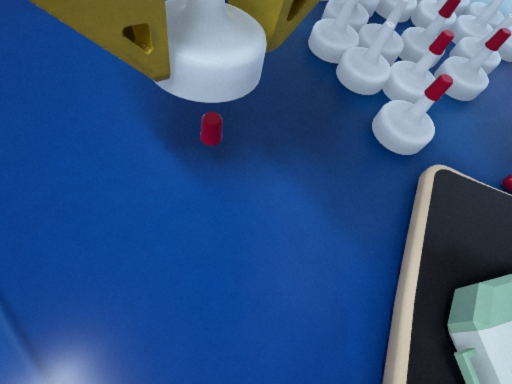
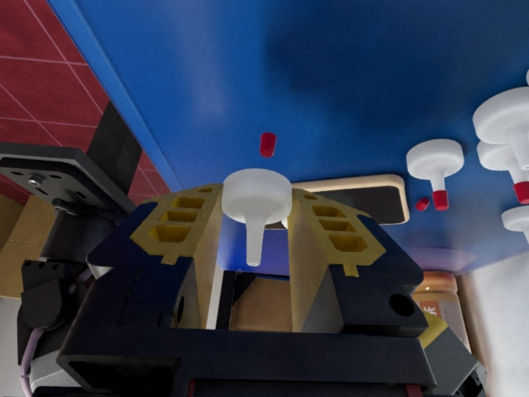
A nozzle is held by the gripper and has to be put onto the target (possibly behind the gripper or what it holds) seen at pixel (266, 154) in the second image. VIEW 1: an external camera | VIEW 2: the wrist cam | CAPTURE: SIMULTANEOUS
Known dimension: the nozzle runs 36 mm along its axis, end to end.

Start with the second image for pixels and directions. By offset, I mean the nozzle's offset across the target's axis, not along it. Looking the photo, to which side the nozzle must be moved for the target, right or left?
Right
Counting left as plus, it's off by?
2 mm
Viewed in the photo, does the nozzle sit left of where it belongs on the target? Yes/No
Yes
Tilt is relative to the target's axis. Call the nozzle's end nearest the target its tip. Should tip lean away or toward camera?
toward
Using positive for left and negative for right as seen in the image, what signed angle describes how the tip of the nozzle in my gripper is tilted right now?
4°
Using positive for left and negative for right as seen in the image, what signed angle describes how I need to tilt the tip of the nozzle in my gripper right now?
-4°
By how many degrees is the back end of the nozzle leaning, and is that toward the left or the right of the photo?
4°, toward the right.
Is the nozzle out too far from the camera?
No
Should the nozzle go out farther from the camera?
Yes
